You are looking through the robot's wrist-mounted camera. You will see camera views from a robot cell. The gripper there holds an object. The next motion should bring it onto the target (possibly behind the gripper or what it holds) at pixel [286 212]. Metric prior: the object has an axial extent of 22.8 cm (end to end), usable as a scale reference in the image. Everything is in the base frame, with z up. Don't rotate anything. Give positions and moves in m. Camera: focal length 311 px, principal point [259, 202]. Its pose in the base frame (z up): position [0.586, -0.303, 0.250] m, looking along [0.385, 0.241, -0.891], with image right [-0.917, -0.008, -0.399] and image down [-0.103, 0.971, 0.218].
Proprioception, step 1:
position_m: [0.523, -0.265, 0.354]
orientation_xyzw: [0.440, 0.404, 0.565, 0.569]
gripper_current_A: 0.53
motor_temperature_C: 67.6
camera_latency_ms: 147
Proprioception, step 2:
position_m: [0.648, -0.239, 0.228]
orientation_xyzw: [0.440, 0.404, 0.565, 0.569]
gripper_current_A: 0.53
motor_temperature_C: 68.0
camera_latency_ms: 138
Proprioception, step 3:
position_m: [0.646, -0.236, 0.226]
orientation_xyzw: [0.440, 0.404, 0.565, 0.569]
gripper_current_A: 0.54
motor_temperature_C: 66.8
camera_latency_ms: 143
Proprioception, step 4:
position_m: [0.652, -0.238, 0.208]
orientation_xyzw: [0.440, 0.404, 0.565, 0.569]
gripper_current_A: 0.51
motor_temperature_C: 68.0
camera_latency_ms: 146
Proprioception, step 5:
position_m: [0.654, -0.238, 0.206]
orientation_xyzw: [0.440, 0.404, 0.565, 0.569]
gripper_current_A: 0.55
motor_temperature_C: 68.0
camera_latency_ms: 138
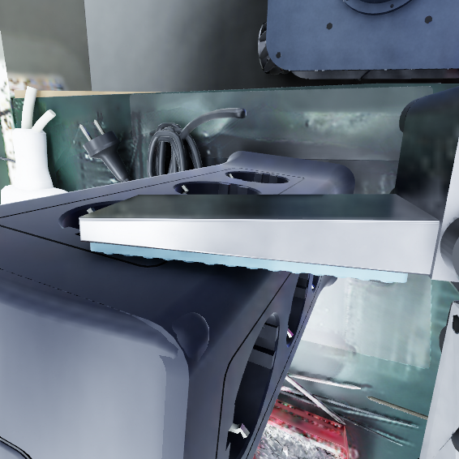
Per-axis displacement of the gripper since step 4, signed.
[0.002, 0.000, -0.002]
